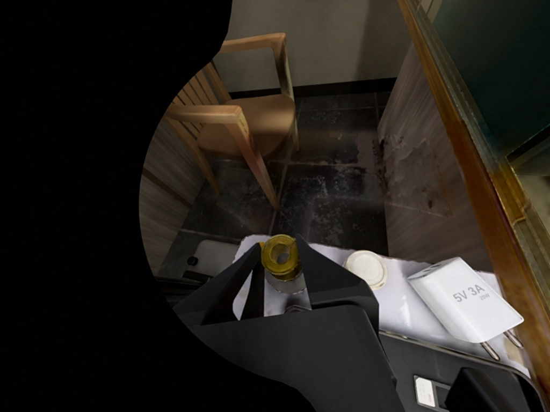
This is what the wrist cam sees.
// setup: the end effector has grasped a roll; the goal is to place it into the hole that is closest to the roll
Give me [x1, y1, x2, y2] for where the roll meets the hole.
[240, 210, 340, 310]
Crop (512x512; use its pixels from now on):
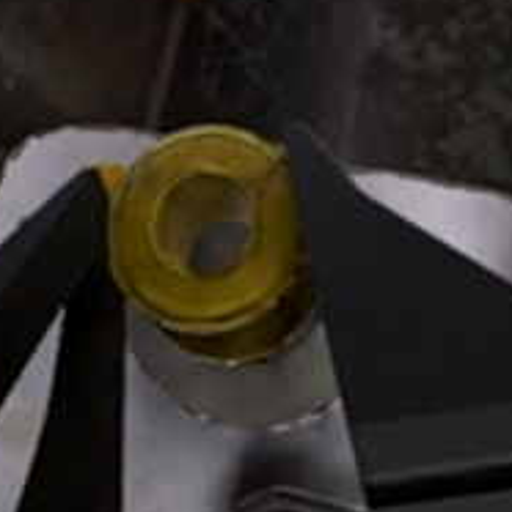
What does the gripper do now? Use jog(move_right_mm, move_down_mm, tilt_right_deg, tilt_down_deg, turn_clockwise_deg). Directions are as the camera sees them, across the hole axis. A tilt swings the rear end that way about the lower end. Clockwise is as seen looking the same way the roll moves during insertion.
jog(0.2, -2.8, 4, 7, 0)
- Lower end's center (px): (229, 262)
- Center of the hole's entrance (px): (248, 274)
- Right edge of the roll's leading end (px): (324, 257)
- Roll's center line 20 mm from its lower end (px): (202, 221)
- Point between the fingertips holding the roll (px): (200, 177)
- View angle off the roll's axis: 21°
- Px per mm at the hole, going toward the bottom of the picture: 5.2
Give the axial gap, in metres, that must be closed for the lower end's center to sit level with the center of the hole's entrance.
Unclear when looking along the axis: about 0.0240 to 0.0430 m. A look from the side would settle it.
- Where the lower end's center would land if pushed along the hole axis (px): (247, 289)
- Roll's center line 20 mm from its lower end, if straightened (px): (211, 237)
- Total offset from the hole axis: 0.0028 m
